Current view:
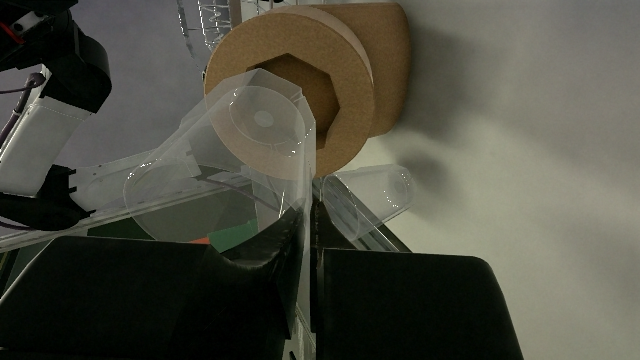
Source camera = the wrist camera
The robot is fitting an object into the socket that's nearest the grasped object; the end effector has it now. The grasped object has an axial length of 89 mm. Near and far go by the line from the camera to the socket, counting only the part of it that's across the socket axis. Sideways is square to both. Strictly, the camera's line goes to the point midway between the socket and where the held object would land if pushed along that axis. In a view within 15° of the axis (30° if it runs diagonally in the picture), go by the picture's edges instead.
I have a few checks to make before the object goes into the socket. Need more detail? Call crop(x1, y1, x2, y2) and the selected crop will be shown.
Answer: crop(70, 0, 400, 330)
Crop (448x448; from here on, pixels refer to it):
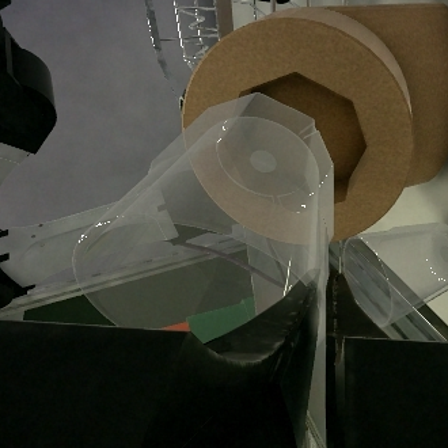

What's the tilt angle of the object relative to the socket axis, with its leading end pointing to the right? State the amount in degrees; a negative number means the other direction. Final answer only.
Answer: -5

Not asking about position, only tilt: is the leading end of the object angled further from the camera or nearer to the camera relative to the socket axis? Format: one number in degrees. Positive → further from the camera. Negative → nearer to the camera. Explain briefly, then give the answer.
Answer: If it were straight, the object would be seen about 28° from end-on
It's seen about 38° from end-on
Its back end leans 38 - 28 = 10° further from the camera, so its leading end points nearer to the camera
Final answer: -10
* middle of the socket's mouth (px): (296, 150)
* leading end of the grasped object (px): (265, 157)
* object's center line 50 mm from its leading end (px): (236, 229)
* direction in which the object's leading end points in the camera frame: [0.11, -0.72, 0.68]
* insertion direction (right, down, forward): [0.10, -0.57, 0.81]
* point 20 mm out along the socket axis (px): (288, 166)
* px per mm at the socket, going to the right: 2.0
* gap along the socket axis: 13.3 mm
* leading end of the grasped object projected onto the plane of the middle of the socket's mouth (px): (271, 146)
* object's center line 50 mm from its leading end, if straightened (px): (232, 208)
